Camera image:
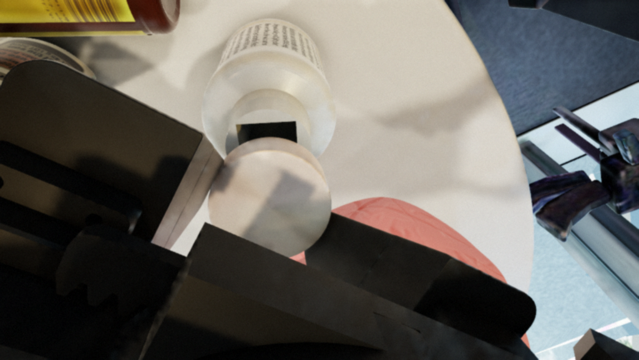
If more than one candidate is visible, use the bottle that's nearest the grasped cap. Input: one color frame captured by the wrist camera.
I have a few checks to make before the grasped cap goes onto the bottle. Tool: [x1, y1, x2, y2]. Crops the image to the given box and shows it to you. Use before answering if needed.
[120, 70, 330, 280]
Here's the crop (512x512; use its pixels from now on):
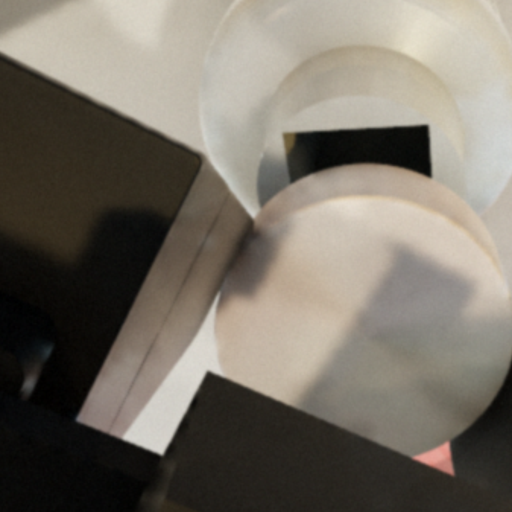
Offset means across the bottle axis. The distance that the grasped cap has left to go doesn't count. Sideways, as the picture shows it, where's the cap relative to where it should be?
Too far right
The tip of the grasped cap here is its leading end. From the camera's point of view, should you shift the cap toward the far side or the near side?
The near side
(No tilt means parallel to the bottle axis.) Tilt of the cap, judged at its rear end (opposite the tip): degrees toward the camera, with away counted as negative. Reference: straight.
11°
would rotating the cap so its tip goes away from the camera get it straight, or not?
no
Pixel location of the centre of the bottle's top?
[362, 193]
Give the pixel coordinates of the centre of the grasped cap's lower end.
[369, 294]
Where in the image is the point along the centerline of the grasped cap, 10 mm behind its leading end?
[368, 324]
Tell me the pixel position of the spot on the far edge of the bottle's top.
[359, 280]
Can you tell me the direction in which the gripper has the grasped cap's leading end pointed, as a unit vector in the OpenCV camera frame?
[-0.10, -0.38, 0.92]
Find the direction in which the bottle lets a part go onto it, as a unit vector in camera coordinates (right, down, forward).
[-0.09, -0.55, 0.83]
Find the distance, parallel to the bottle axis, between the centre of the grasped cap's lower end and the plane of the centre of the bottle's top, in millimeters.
11.6 mm
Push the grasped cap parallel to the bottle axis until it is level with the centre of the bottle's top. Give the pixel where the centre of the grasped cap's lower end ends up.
[370, 252]
